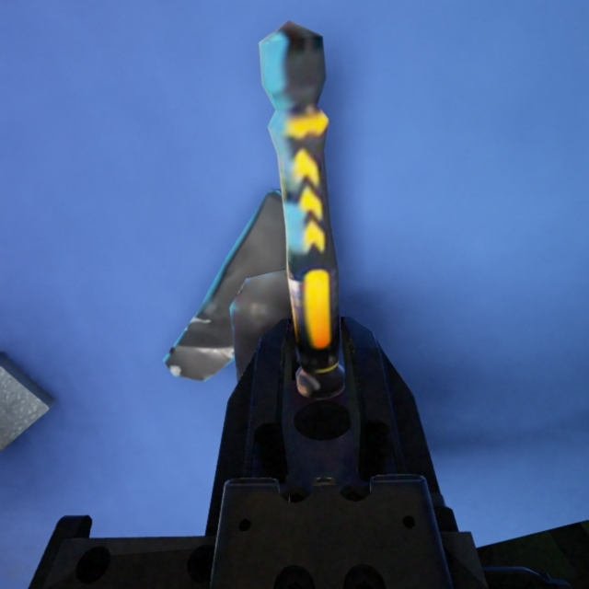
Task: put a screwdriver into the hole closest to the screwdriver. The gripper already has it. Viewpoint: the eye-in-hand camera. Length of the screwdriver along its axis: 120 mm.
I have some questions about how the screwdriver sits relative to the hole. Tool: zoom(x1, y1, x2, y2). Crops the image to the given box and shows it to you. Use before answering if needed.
zoom(190, 260, 430, 500)
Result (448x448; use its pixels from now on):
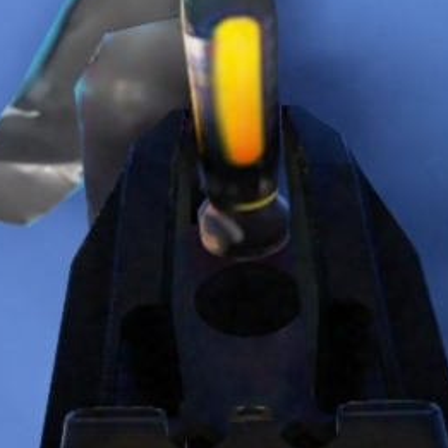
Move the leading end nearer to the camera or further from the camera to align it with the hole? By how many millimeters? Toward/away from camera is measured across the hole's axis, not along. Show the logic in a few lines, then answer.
Leading end at (245, 234), hole at (249, 298)
Gap along the axis ≈ 6.8 mm
Pushed straight in, it lands at (246, 256)
Its miss has a component of 41.9 px further from the camera
Scale that way ≈ 3.89 px/mm
Offset = 41.9 / 3.89 = 10.8 mm
Final answer: Nearer, 10.8 mm
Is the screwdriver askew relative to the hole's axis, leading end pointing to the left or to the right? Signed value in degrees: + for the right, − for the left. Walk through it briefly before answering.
Leading end at (245, 234)
50 mm back along its center line: (228, 38)
If it were straight, that would be at (232, 37)
The difference has a component of 4.2 px to the left
At about 5.82 px/mm, that's 4.2 / 5.82 = 0.7 mm
Its back end leans asin(0.7 / 50) = 1° that way, so its leading end points to the right
Final answer: 1
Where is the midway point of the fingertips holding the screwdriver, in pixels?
(235, 114)
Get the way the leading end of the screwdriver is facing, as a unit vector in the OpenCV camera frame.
[0.10, 0.81, 0.59]
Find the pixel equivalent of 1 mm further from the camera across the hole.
4.1
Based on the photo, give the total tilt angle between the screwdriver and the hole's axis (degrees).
1°
